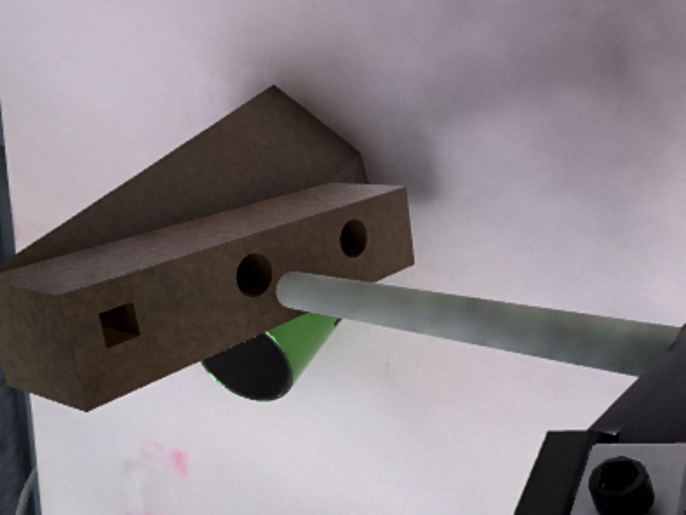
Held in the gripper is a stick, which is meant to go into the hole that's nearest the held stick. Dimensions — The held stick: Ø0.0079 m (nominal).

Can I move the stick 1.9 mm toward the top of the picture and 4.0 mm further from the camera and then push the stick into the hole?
No. That move goes the wrong way. Swing the stick's back end 8° further from the camera, pivoting on its leading end. Move the stick 1.9 mm toward the top of the picture and 4.0 mm nearer to the camera. Then push it straight in.
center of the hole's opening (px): (254, 275)
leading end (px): (290, 289)
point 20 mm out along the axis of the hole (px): (320, 284)
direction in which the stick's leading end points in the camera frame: [-0.76, -0.07, 0.65]
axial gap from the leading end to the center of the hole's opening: 7.4 mm
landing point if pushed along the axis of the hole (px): (267, 285)
